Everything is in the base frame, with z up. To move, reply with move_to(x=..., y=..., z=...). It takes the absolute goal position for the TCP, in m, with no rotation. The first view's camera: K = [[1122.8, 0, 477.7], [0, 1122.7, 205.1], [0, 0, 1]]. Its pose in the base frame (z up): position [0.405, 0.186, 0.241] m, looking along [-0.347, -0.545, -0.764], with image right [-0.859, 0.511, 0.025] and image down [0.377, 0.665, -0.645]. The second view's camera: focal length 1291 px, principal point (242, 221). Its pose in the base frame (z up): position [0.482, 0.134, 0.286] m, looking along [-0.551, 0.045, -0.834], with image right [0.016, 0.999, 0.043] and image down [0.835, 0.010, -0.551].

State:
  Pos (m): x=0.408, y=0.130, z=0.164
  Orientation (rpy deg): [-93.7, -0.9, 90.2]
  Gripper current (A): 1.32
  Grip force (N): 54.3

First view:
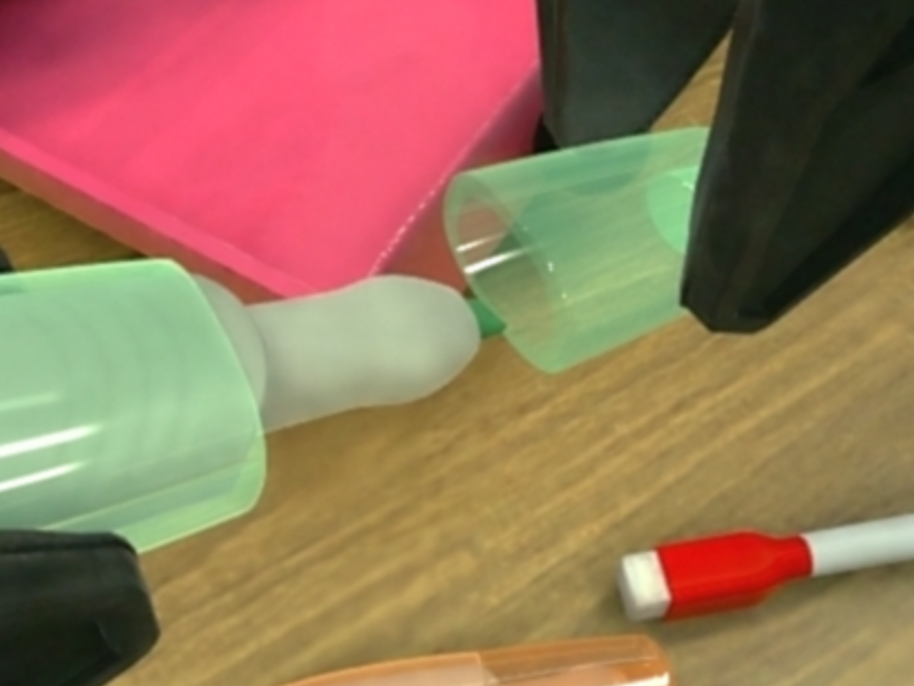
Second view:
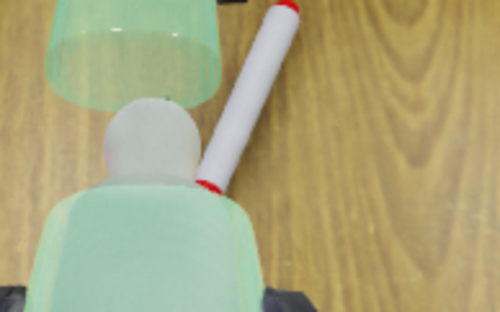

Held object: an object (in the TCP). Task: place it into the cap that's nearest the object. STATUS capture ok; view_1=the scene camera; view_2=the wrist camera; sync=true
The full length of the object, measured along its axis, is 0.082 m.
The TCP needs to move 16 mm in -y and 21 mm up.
move_to(x=0.408, y=0.114, z=0.185)
